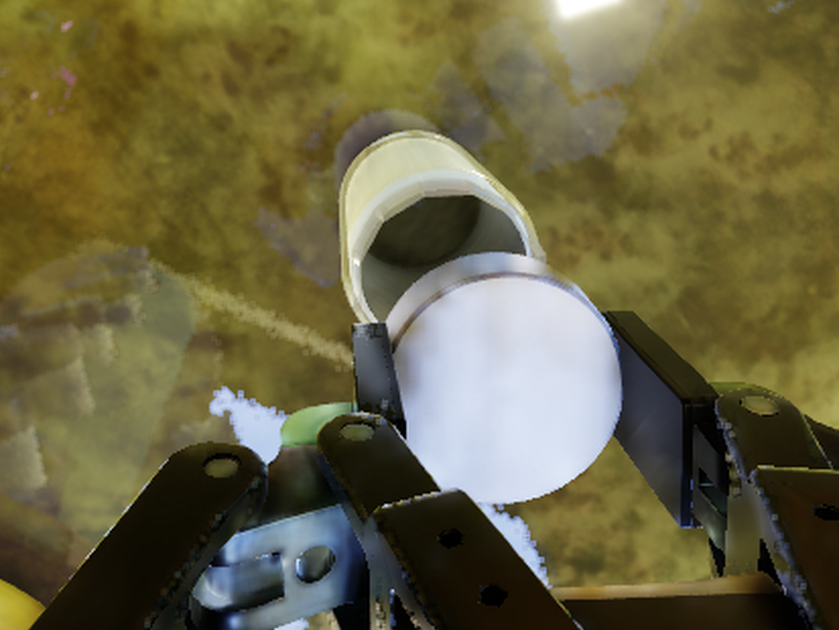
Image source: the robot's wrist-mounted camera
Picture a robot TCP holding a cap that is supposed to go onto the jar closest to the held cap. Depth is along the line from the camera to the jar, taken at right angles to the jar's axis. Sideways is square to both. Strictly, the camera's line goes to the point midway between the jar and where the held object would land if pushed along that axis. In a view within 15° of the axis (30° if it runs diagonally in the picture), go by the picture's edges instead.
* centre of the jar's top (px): (450,283)
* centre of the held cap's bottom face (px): (490,362)
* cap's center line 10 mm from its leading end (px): (501,384)
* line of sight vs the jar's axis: 19°
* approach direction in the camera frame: [-0.04, -0.09, 0.99]
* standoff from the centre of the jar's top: 2.5 mm
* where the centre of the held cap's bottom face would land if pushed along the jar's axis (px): (488,357)
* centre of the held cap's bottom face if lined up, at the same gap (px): (452,287)
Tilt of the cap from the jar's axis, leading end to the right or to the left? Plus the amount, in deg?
0°
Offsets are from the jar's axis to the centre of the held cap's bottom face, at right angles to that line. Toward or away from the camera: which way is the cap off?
Away from the camera
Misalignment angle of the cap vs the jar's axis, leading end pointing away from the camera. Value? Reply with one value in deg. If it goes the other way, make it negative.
0
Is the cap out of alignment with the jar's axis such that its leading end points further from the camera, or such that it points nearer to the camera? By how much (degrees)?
0°
